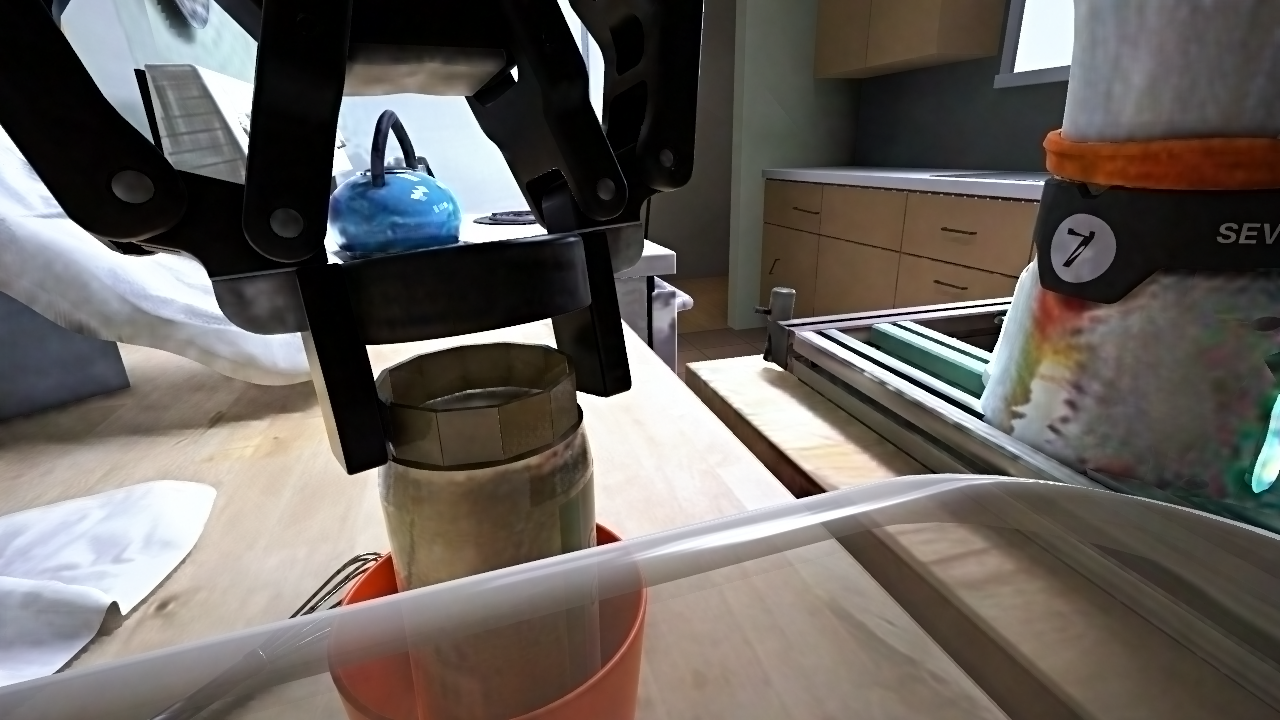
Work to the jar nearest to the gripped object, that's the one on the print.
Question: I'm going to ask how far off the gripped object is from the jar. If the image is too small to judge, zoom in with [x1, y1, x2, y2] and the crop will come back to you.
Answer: [250, 160, 620, 530]
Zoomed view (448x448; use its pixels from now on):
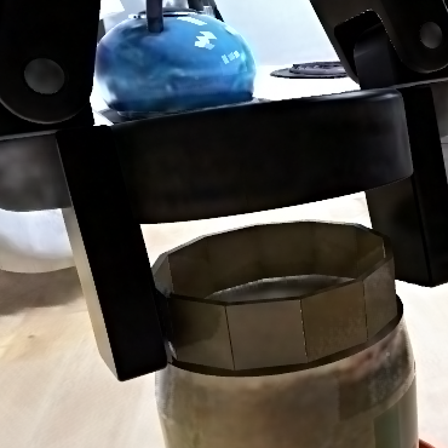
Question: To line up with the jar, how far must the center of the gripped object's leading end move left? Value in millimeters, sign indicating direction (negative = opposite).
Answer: 1
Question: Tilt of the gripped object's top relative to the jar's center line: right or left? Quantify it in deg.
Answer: left, 4°
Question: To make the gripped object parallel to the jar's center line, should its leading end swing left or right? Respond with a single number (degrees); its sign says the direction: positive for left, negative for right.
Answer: 4
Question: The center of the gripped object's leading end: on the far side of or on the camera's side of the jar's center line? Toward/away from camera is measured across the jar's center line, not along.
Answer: camera's side
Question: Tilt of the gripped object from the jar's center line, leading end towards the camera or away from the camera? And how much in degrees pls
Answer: towards, 8°
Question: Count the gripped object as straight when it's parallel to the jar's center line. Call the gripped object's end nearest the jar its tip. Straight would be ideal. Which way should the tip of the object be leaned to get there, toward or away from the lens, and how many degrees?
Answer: Away from the lens, 8°
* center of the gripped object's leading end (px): (273, 196)
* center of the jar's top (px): (275, 255)
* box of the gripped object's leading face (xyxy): [120, 171, 414, 230]
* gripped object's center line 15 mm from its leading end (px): (256, 108)
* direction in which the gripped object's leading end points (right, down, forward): [0.13, 0.97, 0.22]
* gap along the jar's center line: 11 mm
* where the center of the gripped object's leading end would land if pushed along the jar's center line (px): (281, 259)
